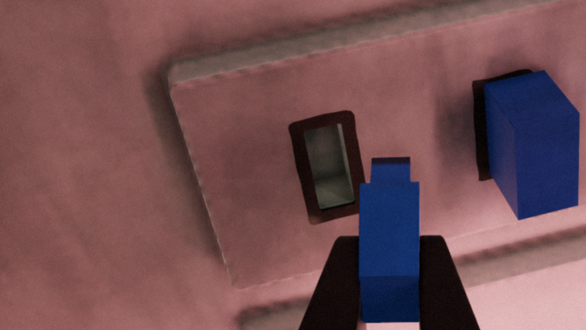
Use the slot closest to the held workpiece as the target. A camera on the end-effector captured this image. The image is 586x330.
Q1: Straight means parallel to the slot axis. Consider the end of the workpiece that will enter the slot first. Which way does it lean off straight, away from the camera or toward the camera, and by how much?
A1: Away from the camera, 4.2°
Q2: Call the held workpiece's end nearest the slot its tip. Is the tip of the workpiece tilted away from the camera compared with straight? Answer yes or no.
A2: yes
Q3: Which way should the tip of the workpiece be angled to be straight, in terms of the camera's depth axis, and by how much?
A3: Toward the camera, 4.2°
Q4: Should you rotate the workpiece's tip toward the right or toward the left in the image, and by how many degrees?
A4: Toward the left, 13.6°
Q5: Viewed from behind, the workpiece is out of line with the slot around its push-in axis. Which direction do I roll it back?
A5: Counterclockwise
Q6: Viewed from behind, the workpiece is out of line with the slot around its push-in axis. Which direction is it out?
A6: Clockwise
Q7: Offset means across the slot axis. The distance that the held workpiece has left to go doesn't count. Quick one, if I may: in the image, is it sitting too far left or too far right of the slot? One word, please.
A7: right
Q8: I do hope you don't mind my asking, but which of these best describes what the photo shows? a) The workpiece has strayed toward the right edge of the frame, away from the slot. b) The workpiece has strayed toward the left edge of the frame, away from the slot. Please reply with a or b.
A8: a
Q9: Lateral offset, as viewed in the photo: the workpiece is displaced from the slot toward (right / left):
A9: Right
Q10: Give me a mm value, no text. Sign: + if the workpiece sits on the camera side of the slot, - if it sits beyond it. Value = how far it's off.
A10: 1
